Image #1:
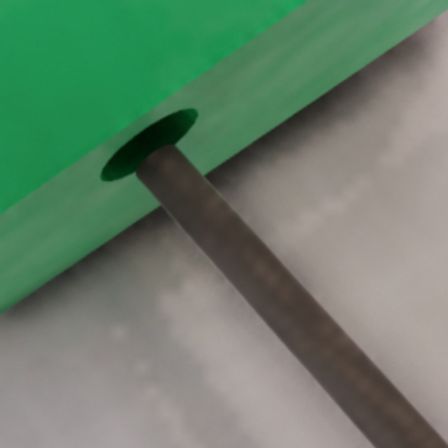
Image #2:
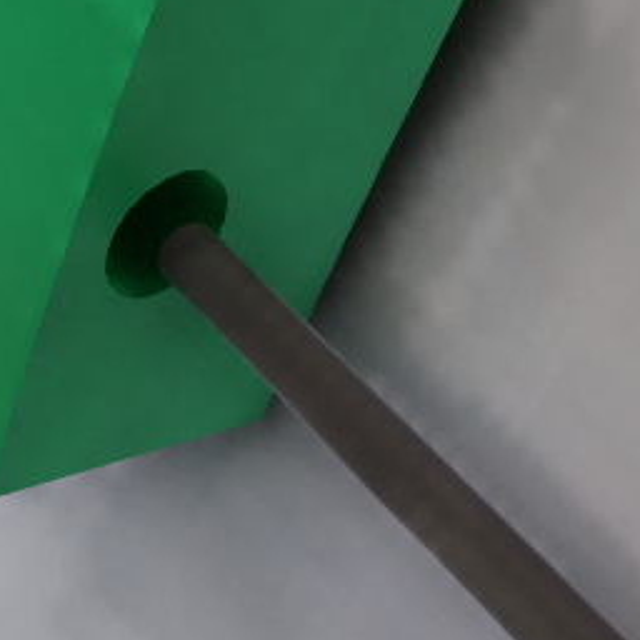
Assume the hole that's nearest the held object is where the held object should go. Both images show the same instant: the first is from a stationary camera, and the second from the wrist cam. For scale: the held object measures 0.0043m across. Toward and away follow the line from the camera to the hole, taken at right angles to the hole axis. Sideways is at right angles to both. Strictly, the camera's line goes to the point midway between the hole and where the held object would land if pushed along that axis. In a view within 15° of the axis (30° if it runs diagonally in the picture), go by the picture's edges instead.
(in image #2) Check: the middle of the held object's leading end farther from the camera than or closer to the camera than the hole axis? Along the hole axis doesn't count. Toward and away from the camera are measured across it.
farther
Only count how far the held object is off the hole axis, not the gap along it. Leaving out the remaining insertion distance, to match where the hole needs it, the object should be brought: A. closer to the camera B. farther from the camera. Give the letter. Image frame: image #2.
A
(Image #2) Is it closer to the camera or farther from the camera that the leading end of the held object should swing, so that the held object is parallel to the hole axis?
closer
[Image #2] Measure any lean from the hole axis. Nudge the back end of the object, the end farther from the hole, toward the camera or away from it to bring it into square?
Away from it
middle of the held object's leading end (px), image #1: [156, 161]
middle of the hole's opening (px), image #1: [149, 145]
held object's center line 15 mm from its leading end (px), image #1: [270, 289]
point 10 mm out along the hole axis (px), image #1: [221, 233]
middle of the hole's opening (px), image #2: [167, 235]
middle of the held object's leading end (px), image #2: [185, 250]
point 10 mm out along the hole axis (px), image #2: [264, 322]
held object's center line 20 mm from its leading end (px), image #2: [369, 437]
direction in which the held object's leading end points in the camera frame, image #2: [-0.63, -0.64, 0.44]
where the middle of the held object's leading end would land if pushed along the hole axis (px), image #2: [172, 238]
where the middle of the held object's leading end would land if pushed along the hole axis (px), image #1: [146, 149]
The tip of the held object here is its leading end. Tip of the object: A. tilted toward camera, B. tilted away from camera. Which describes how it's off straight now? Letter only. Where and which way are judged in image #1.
B
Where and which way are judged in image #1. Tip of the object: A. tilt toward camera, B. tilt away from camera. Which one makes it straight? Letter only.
A
